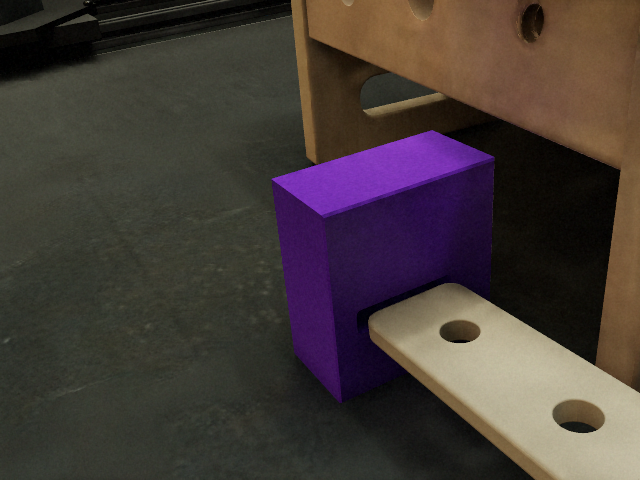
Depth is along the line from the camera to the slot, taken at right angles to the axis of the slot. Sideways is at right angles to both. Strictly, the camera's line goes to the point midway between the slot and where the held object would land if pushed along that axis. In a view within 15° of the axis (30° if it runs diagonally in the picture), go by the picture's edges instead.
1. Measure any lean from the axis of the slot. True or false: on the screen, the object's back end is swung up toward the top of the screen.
True
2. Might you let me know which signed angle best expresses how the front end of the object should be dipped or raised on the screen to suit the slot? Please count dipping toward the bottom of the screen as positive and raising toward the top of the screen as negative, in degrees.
-2°
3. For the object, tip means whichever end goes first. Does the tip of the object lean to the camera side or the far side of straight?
It leans to the far side, by 2°.
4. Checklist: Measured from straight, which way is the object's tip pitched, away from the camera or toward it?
The tip is pitched 2° away from the camera.
